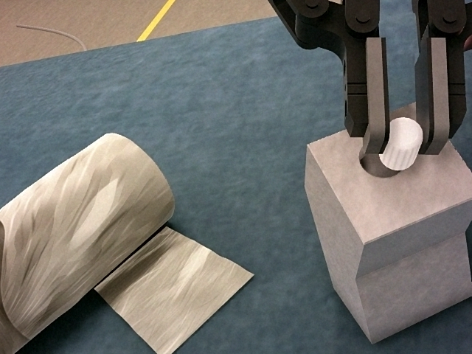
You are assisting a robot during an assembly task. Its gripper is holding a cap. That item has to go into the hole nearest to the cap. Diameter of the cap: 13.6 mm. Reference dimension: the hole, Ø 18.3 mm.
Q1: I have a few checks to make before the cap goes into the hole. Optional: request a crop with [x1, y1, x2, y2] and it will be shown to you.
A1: [330, 90, 470, 230]
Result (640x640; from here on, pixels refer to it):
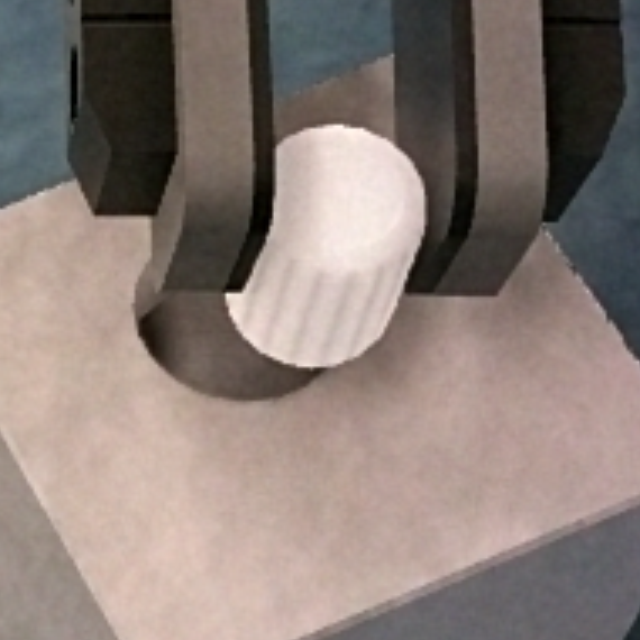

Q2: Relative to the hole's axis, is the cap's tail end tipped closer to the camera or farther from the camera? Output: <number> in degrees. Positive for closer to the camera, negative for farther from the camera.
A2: +5

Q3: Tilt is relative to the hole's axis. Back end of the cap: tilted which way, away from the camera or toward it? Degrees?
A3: Toward the camera, 5°

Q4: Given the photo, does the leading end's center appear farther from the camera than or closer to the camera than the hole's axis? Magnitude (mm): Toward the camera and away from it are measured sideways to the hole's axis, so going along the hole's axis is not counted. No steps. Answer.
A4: 6 mm closer

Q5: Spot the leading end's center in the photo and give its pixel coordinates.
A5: (305, 300)

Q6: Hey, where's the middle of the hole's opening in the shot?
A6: (239, 310)

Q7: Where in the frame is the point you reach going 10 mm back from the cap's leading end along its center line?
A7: (324, 243)

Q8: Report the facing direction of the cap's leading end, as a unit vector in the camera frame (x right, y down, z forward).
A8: [0.06, 0.42, 0.90]

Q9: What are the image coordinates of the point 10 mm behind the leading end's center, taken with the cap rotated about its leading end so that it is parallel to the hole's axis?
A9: (324, 235)
